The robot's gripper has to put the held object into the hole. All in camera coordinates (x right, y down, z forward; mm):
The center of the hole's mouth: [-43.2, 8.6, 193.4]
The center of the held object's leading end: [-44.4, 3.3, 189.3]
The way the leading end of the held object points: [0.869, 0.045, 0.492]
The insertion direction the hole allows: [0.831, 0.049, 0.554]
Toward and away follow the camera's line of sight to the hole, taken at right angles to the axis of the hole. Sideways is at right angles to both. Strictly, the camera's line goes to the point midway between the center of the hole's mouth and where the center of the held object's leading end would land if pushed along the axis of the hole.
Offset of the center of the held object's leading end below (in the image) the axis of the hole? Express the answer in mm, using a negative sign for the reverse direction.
-5

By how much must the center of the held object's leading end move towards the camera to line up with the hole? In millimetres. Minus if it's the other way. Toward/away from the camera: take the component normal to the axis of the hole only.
-3

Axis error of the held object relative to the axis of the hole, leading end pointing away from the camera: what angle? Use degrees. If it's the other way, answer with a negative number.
-4.2

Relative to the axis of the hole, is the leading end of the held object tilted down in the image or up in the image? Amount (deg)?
Up, 0.2 degrees
